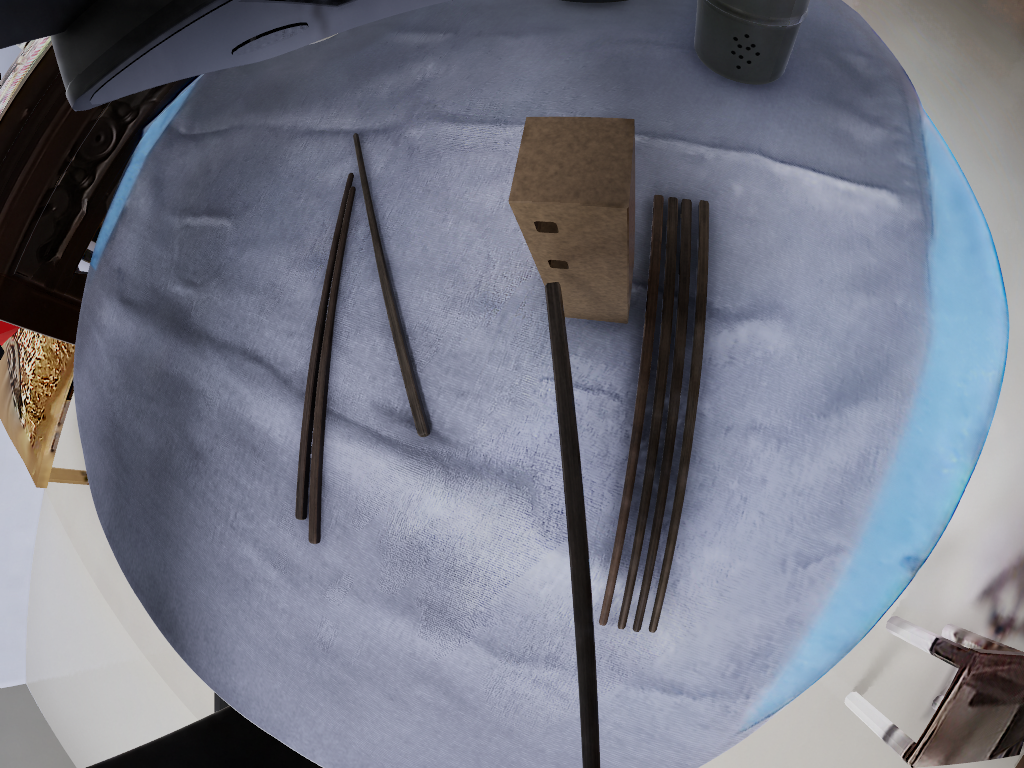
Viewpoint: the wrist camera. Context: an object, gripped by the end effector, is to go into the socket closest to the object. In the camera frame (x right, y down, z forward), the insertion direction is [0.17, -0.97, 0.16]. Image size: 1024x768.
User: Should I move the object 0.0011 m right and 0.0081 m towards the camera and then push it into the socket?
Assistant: Not yet. That move goes the wrong way. Swing the object's tail end 12 deg left and 17 deg away from the camera, pivoting on its leading end. Shift the object 0.0011 m right and 0.0081 m away from the camera. Then push it straight in.
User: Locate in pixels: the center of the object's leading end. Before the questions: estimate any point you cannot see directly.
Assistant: [552, 285]
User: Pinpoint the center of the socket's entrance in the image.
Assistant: [558, 264]
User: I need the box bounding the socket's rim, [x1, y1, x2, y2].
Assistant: [547, 259, 569, 269]
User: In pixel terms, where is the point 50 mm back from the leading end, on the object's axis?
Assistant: [565, 398]
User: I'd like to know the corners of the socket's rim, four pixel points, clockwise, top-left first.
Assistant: [547, 259], [566, 260], [569, 269], [550, 267]
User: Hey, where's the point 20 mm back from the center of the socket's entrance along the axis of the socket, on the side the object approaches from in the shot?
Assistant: [551, 307]
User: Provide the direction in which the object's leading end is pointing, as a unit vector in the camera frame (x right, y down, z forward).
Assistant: [-0.04, -0.89, 0.45]
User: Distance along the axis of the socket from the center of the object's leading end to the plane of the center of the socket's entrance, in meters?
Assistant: 0.0131 m
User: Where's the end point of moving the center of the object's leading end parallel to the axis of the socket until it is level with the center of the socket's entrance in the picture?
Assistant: [557, 256]
